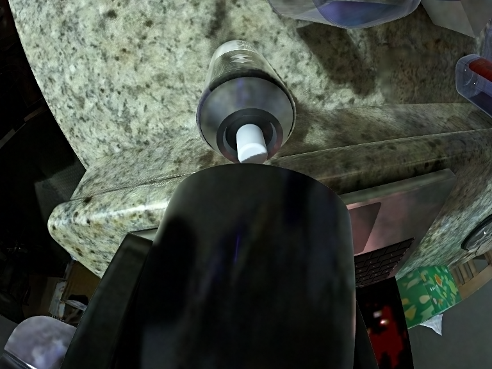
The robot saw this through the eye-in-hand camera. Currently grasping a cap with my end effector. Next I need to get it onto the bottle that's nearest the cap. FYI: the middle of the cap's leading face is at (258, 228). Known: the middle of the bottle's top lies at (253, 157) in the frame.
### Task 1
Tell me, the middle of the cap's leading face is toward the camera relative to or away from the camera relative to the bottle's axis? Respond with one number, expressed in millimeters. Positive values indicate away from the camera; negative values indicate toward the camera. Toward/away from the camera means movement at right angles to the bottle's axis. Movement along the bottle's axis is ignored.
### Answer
-0.6
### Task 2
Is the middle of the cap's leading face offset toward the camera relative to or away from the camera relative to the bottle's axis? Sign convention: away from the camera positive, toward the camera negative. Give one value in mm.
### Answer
-0.6
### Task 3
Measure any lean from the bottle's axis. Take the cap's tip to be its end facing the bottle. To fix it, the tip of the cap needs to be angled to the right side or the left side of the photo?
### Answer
It needs to be angled to the left side.
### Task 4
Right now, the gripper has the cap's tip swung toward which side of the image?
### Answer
Right
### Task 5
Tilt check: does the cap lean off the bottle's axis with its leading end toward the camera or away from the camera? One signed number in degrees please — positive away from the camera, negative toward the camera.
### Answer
-4
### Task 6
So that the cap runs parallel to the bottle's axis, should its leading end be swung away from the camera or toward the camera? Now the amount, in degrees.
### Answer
away, 4°
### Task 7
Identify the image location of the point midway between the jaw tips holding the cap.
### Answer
(241, 281)
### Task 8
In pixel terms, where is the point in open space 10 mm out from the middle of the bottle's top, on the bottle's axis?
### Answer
(255, 173)
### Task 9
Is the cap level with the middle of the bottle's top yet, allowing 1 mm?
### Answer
no
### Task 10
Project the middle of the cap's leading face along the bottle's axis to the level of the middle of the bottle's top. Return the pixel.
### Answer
(248, 156)
